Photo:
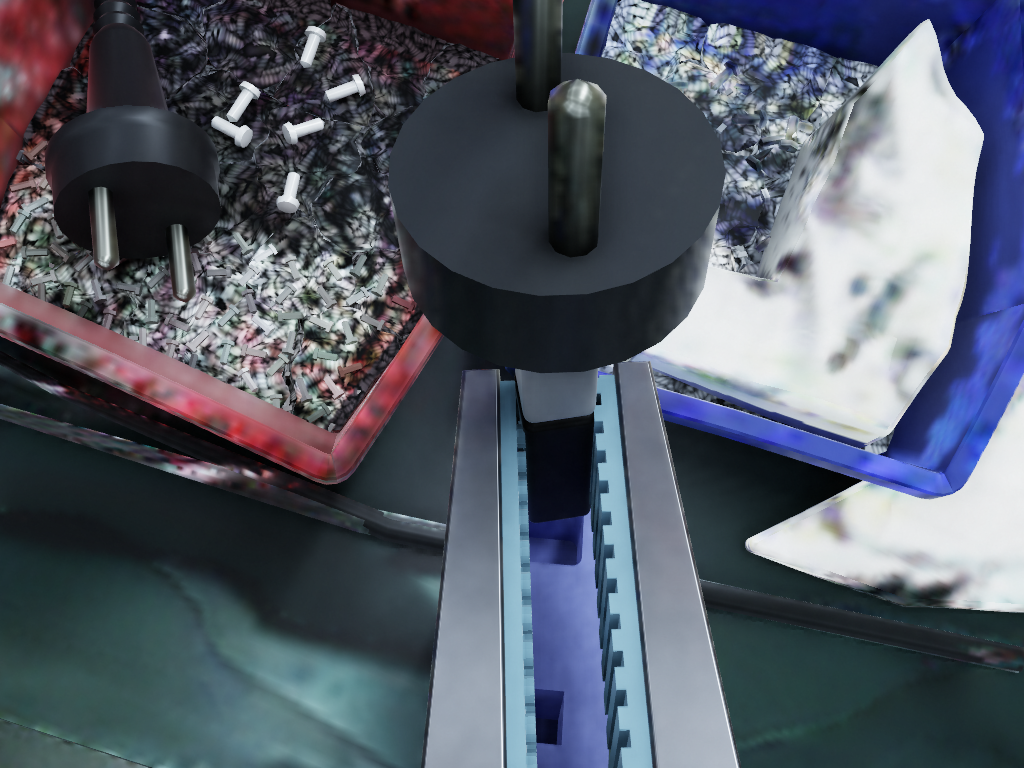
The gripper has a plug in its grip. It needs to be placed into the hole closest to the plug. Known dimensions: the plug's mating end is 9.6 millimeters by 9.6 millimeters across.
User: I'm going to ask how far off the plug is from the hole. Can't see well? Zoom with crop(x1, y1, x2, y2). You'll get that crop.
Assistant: crop(370, 290, 750, 670)
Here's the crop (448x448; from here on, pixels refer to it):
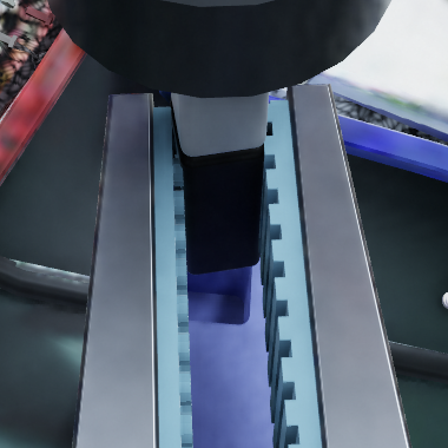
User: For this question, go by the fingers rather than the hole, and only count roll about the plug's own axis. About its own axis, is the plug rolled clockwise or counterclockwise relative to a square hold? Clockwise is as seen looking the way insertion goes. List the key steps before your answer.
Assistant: Across its leading end, its midline runs from [180, 245] to [254, 234]
Square in the fingers, that would run from [179, 241] to [255, 238]
So it's rolled about 7° counterclockwise
Answer: Counterclockwise
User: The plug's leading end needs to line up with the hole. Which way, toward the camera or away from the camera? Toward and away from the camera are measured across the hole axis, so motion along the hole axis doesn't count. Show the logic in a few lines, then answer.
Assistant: Leading end at [217, 240], hole at [210, 285]
Gap along the axis ≈ 17.4 mm
Pushed straight in, it lands at [208, 304]
Its miss has a component of 19.1 px toward the camera
Scale that way ≈ 6.37 px/mm
Offset = 19.1 / 6.37 = 3.0 mm
Answer: Away
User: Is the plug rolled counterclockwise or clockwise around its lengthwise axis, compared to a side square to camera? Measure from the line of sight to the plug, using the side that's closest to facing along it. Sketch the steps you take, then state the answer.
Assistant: Across its leading end, its midline runs from [180, 245] to [254, 234]
Square to the camera, that would run from [179, 240] to [255, 240]
So it's rolled about 10° counterclockwise
Answer: Counterclockwise
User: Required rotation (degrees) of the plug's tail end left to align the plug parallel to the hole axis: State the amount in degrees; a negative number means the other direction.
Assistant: -4
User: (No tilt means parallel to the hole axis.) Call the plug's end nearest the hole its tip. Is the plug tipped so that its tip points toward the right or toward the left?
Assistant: Its tip points toward the right.
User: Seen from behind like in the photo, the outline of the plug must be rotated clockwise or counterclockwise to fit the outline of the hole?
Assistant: clockwise
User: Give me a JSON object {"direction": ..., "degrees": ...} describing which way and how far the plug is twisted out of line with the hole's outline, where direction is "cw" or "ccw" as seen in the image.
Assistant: {"direction": "ccw", "degrees": 13}
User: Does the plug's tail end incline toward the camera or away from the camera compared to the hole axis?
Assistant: Toward
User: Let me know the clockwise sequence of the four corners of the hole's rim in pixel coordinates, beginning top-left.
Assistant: [173, 247], [252, 254], [249, 326], [167, 318]
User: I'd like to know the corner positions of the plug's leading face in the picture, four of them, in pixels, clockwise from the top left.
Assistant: [174, 213], [247, 202], [262, 268], [186, 279]
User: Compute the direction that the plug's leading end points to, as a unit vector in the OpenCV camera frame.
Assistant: [0.03, 0.55, 0.83]
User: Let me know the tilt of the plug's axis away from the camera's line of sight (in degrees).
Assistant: 27
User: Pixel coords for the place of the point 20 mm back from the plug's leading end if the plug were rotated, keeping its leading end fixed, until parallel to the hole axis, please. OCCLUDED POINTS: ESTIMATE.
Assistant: [230, 149]
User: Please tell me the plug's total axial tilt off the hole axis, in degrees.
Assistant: 5
